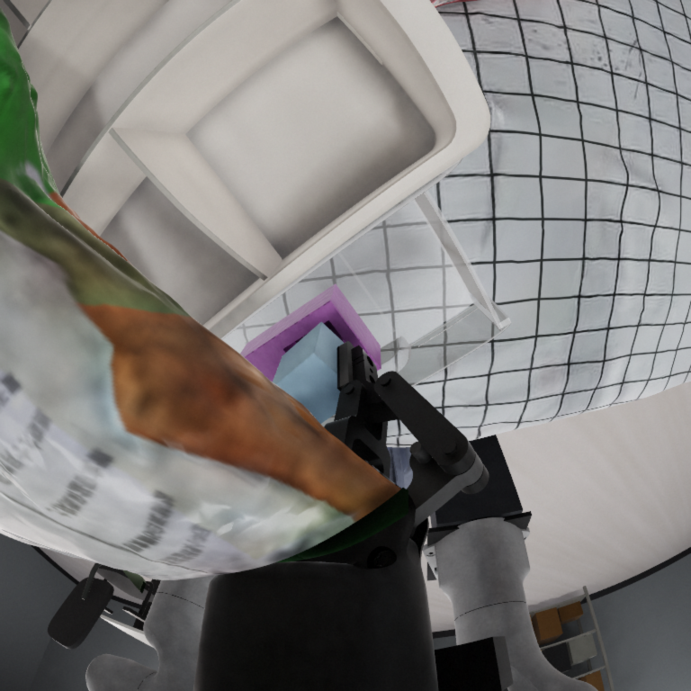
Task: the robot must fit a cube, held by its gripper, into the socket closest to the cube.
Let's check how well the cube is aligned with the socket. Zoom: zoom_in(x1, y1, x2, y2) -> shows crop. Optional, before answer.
zoom_in(240, 290, 410, 460)
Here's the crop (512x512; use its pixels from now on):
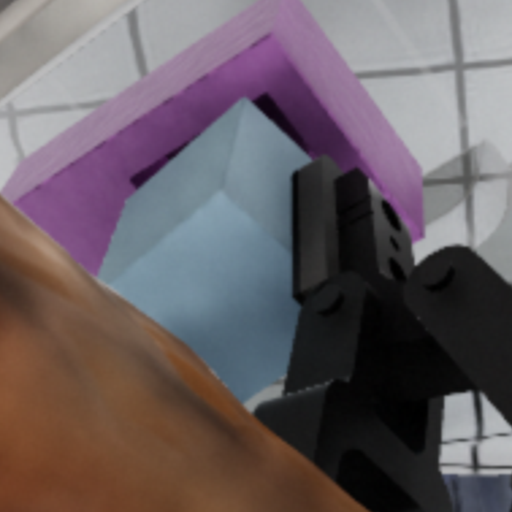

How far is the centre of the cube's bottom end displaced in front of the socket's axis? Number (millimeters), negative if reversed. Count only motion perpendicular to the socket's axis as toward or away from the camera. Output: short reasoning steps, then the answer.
Leading end at (245,205), socket at (247,202)
Gap along the axis ≈ 8.3 mm
Pushed straight in, it lands at (250,185)
Its miss has a component of 16.8 px toward the viewer
Scale that way ≈ 4.12 px/mm
Offset = 16.8 / 4.12 = 4.1 mm
Answer: 4.1

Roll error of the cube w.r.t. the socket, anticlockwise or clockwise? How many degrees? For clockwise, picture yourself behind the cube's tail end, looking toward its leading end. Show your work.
Across its leading end, its midline runs from (182,148) to (306,258)
Matched to the socket, that would run from (192,141) to (296,265)
So it's rolled about 9° anticlockwise
Answer: 9° anticlockwise

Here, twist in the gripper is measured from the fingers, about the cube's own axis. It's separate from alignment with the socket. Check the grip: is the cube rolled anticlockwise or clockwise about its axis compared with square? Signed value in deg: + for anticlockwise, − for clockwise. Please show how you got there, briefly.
Across its leading end, its midline runs from (182,148) to (306,258)
Square in the fingers, that would run from (193,141) to (295,265)
So it's rolled about 9° anticlockwise
Answer: 9

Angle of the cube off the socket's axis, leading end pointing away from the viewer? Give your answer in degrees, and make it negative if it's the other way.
-1

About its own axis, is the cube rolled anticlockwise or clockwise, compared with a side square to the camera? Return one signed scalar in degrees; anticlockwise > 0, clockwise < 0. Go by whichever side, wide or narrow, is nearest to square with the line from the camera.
-35

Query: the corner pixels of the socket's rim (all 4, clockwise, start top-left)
(128,179), (266,91), (368,225), (231,300)

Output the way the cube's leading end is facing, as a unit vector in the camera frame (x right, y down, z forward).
[0.05, -0.50, 0.87]

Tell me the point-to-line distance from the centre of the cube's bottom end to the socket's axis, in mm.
4.1
